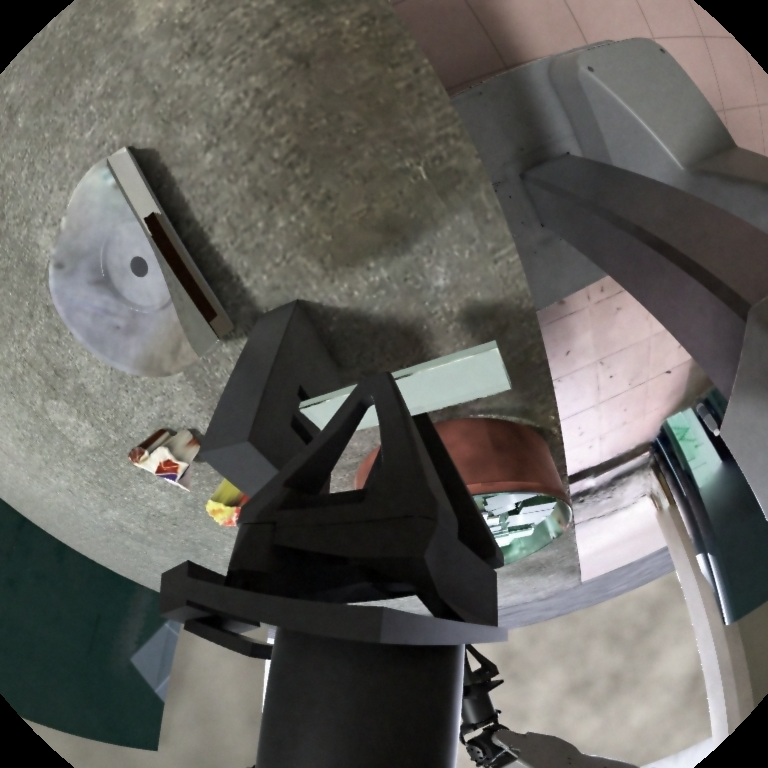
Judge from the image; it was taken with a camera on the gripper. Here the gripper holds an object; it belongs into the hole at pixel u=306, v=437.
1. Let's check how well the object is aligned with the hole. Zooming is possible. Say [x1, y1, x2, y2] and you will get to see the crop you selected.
[230, 270, 480, 520]
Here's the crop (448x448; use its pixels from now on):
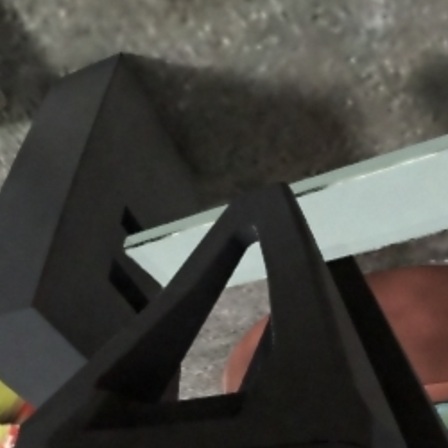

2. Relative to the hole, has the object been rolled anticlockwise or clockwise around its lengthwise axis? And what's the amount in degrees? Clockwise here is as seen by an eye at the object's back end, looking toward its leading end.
Anticlockwise, 2 deg

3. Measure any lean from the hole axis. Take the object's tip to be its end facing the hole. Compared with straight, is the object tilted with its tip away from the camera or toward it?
It's tilted with its tip away from the camera.

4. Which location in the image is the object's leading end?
(151, 269)

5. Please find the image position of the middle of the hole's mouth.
(136, 299)

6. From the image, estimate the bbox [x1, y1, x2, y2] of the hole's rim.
[108, 256, 162, 339]

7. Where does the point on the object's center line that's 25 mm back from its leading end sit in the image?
(224, 249)

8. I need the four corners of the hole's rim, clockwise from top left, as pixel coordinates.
(113, 256), (162, 317), (159, 339), (108, 279)

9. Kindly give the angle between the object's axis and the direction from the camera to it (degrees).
53 deg

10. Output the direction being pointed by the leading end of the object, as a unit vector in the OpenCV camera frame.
[-0.87, 0.27, 0.41]

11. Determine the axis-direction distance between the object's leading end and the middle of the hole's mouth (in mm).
5.7 mm

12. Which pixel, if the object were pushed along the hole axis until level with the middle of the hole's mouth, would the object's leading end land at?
(134, 274)

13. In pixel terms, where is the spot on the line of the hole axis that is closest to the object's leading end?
(154, 295)
